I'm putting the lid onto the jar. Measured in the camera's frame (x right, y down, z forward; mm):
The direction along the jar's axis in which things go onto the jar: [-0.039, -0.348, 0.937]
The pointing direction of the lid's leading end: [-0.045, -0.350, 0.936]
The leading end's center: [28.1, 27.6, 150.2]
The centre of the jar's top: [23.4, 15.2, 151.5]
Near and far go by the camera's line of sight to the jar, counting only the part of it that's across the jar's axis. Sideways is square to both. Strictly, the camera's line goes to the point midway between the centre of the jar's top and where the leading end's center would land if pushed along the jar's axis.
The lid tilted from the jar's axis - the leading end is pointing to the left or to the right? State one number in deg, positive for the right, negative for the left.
0
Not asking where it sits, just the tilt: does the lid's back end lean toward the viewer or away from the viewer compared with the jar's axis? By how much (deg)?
0°
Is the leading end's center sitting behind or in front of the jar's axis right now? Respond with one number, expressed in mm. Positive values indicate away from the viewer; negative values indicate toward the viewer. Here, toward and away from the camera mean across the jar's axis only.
12
